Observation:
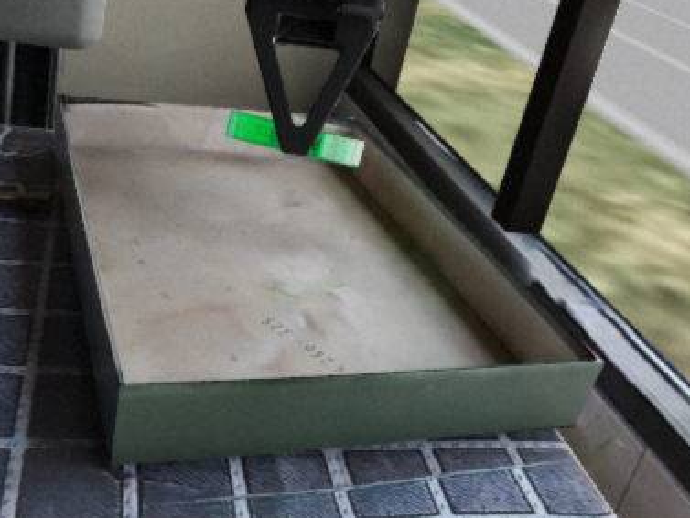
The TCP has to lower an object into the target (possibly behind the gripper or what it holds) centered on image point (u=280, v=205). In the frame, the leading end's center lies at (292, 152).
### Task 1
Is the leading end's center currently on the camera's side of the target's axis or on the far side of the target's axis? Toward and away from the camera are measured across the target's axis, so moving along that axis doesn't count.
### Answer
far side
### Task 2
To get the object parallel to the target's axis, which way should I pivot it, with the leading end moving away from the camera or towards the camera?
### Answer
away
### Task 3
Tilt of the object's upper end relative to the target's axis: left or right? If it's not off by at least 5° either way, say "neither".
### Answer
neither
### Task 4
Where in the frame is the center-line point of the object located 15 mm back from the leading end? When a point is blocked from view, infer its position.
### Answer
(298, 126)
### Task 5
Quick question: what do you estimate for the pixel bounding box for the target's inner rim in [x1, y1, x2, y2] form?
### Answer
[59, 96, 596, 387]
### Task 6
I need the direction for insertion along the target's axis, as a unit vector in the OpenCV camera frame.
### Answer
[-0.21, 0.90, 0.39]
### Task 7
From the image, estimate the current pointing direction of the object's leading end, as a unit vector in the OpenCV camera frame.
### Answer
[-0.23, 0.97, 0.05]
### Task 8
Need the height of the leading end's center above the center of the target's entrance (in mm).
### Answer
17.5 mm
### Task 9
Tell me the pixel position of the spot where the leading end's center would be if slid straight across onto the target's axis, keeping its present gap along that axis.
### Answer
(286, 176)
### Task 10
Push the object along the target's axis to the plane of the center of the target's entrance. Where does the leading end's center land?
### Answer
(286, 179)
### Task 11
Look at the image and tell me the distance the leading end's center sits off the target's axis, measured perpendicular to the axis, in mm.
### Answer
37.1 mm
